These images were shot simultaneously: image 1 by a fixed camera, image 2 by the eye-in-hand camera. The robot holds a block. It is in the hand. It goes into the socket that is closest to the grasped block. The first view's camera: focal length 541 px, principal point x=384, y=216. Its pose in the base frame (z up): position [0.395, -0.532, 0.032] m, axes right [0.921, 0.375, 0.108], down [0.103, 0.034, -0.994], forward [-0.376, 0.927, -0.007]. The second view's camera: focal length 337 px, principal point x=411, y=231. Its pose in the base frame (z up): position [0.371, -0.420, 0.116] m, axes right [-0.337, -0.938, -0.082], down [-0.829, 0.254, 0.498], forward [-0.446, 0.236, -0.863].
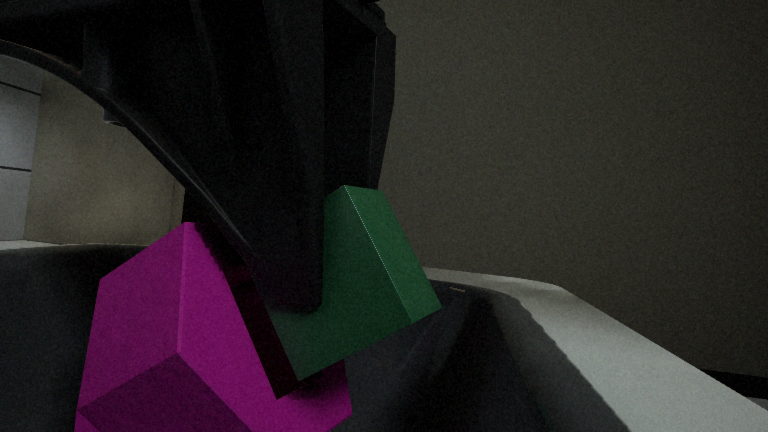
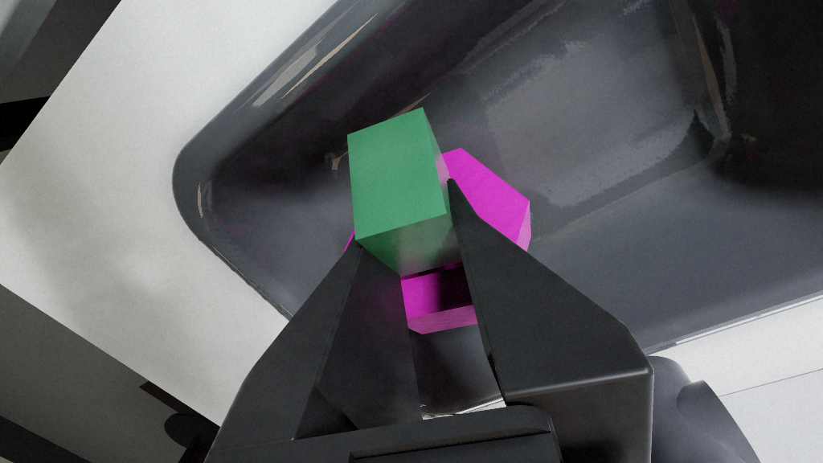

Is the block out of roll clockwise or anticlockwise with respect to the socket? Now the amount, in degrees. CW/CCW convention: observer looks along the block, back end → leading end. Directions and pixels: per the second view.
1° anticlockwise

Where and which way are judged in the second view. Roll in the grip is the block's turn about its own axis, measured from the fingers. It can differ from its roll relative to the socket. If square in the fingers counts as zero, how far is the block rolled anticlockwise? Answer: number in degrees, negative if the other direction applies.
0

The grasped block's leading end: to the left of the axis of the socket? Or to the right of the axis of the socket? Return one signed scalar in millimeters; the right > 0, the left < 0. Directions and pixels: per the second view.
0.6

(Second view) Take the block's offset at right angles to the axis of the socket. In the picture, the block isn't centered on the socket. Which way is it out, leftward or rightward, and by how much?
Rightward, 0.6 mm

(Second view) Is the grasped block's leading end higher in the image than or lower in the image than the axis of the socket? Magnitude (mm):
1.6 mm lower

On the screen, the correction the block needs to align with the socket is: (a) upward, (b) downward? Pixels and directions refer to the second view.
(a) upward
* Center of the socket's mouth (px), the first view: x=275, y=324
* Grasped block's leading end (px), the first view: x=293, y=307
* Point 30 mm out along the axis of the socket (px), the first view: x=357, y=279
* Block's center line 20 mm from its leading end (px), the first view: x=348, y=276
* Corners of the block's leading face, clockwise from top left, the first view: x=239, y=251, x=290, y=247, x=342, y=358, x=298, y=381
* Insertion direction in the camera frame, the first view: [-0.82, 0.48, 0.31]
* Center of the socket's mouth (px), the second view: x=429, y=226
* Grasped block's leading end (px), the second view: x=425, y=221
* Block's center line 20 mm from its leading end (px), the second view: x=408, y=196
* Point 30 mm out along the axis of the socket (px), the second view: x=404, y=189
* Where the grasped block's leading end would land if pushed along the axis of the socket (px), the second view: x=431, y=230
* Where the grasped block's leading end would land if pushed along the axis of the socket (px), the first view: x=272, y=319
